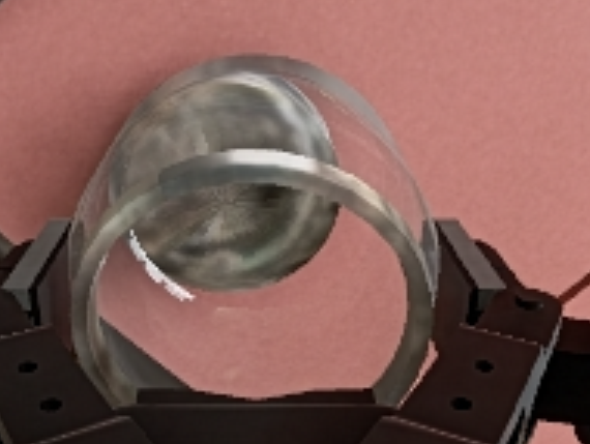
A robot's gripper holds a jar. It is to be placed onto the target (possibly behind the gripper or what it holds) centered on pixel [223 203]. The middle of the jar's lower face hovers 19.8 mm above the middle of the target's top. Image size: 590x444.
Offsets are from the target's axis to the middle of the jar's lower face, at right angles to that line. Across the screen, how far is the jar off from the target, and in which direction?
8 mm to the right
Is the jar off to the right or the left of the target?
It's off to the right.
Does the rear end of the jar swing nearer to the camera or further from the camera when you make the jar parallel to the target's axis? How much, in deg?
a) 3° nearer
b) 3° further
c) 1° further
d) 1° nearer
b
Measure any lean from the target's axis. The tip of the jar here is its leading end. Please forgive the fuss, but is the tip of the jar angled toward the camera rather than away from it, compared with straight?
No
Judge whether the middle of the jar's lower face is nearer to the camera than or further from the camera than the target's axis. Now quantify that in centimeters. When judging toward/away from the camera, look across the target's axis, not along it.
1.2 cm nearer
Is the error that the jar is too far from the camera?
No
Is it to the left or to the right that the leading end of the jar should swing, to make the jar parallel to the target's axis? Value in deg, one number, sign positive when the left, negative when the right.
2
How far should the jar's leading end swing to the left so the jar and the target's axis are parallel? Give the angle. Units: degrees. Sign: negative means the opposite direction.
2
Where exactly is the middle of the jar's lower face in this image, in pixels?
(254, 197)
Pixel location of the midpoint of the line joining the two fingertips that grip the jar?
(253, 257)
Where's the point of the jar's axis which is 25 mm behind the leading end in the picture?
(253, 240)
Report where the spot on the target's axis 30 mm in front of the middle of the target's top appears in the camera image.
(220, 256)
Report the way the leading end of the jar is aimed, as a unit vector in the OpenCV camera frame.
[0.01, -0.38, 0.92]
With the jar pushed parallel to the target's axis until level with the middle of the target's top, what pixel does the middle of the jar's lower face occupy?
(253, 165)
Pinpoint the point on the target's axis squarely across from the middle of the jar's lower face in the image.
(221, 237)
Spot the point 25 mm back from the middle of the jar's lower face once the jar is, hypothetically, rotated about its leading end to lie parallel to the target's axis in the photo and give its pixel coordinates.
(256, 246)
